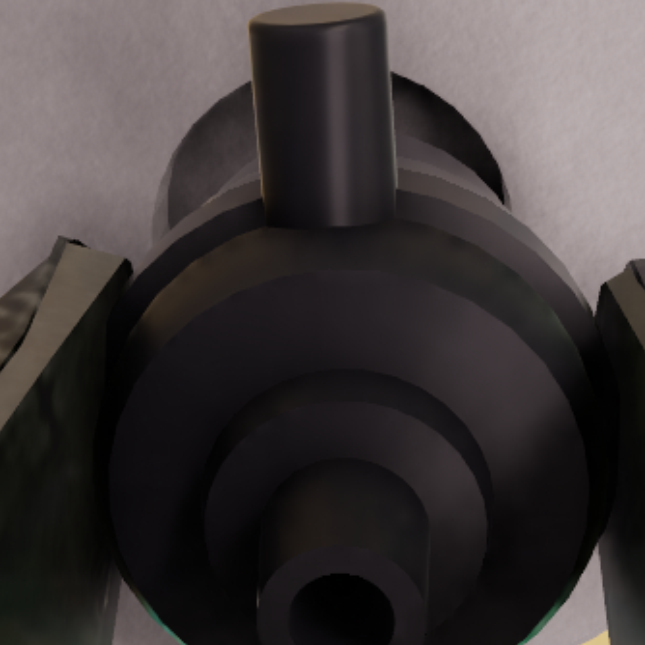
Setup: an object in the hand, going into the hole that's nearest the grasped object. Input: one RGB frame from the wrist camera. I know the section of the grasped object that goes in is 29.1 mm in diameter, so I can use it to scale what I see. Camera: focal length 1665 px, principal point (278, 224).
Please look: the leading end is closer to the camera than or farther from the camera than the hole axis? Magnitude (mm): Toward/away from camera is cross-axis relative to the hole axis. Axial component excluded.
farther, 3.6 mm
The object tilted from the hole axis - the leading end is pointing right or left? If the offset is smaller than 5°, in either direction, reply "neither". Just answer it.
neither
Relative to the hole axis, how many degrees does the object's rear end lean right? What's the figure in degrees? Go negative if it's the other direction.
0
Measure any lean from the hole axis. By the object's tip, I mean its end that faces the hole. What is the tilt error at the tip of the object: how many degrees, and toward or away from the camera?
4° toward the camera
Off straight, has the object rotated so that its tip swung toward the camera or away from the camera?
Toward the camera
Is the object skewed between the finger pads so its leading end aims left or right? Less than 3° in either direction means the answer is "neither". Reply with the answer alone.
neither
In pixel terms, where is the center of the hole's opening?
(332, 242)
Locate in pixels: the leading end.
(355, 297)
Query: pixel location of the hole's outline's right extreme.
(514, 254)
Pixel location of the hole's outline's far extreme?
(321, 414)
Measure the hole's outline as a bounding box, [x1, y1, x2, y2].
[151, 62, 514, 414]
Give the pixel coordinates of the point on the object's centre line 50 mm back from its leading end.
(341, 617)
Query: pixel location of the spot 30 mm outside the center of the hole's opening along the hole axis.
(321, 356)
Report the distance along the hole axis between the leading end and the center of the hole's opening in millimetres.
Can't tell exactly when looking along the axis: probably 0 to 13 mm. A side view would settle it.
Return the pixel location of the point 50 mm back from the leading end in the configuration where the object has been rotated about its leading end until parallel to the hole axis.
(346, 563)
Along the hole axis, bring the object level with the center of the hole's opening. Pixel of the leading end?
(355, 286)
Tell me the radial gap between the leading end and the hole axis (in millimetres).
4.2 mm
